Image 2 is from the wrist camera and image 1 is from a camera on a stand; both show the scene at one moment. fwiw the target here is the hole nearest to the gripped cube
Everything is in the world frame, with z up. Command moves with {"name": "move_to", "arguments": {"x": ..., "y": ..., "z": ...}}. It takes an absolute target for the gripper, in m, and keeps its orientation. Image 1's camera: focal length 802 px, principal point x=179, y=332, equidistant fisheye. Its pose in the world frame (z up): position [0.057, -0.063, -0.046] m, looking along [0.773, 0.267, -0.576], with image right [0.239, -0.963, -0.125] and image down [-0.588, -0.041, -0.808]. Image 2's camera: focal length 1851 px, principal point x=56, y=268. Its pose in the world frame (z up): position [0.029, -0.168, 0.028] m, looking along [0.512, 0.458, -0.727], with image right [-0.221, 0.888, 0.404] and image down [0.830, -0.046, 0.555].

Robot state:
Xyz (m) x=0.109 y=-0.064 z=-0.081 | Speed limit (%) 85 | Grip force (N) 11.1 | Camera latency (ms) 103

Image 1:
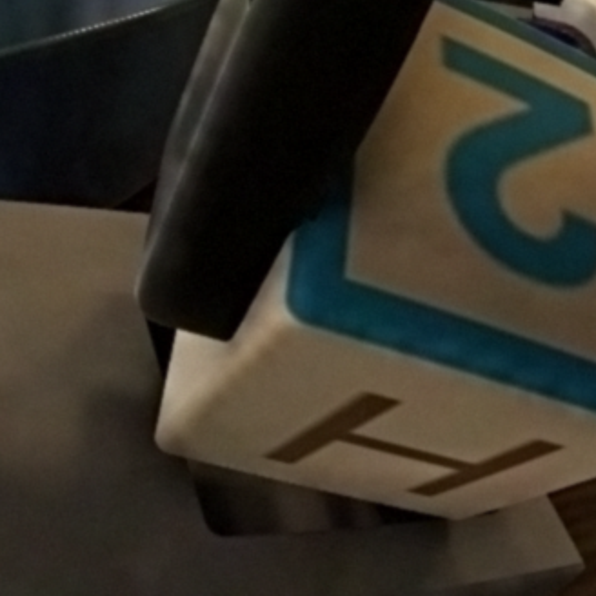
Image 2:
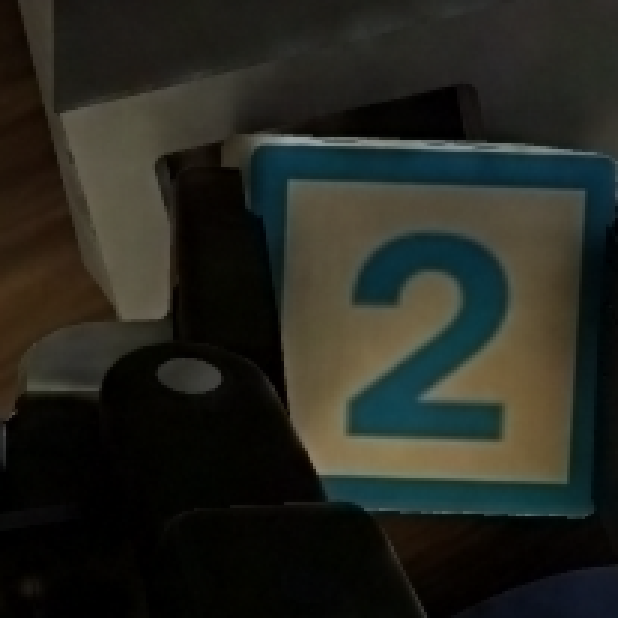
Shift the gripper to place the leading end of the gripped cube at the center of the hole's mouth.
{"name": "move_to", "arguments": {"x": 0.110, "y": -0.062, "z": -0.089}}
